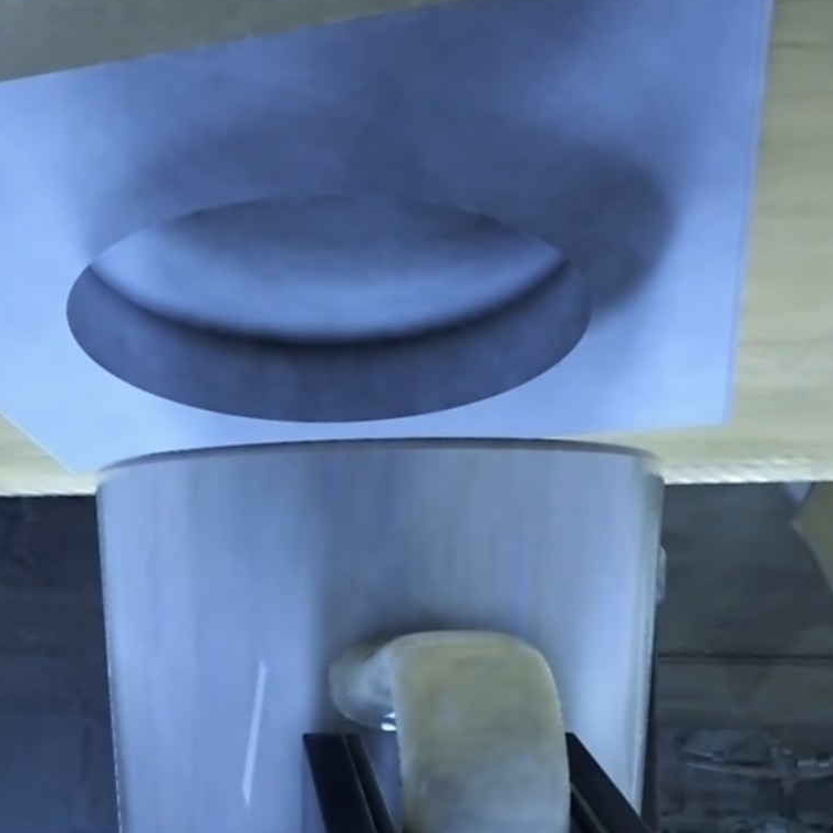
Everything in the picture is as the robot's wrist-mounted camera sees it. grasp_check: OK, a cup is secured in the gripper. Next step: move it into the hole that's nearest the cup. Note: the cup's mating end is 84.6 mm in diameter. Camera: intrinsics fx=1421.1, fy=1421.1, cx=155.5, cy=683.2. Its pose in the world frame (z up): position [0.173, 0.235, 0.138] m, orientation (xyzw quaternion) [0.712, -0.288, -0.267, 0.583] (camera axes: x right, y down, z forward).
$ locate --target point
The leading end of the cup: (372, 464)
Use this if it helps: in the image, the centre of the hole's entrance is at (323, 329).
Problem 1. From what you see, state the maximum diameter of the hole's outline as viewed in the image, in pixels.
524

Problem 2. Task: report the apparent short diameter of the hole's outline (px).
228

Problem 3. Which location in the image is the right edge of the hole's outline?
(590, 326)

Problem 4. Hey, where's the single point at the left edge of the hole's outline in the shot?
(68, 331)

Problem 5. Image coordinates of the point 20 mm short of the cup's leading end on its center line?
(372, 597)

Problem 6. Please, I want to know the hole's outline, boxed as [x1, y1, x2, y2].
[67, 194, 591, 422]

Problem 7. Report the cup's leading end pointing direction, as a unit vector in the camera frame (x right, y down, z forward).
[-0.01, -1.00, -0.07]

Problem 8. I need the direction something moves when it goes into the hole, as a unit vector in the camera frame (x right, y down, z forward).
[0.04, -0.98, 0.18]

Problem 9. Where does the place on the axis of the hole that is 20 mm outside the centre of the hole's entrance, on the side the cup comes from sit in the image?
(320, 444)

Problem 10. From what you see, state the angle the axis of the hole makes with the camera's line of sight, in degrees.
65.6

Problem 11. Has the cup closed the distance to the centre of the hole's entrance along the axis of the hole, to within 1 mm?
No

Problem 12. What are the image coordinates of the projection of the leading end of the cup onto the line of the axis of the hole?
(319, 492)

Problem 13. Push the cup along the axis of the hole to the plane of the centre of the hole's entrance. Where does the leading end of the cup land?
(375, 291)

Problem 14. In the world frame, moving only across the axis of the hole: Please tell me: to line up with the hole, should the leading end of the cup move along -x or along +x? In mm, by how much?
15 mm -x

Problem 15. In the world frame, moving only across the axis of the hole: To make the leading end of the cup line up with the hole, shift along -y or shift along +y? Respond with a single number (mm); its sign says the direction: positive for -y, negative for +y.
5

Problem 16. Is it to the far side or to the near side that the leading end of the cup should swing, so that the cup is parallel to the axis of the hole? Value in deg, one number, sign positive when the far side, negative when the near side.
14.3

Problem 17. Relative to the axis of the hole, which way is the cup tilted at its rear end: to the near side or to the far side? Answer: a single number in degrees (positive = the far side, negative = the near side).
14.3

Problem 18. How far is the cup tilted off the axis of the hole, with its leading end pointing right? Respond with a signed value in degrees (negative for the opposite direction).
-1.4

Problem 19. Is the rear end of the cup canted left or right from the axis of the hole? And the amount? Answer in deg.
1.4 degrees right

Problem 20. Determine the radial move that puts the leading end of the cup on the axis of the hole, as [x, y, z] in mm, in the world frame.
[-14.8, -5.5, 0.0]

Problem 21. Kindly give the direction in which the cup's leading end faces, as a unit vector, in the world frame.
[0.14, 0.21, -0.97]

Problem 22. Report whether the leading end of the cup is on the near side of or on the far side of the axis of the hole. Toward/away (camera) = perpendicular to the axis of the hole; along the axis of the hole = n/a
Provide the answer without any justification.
Near side

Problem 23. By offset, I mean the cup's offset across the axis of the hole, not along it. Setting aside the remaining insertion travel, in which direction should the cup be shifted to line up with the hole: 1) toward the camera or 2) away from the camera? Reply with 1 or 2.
2
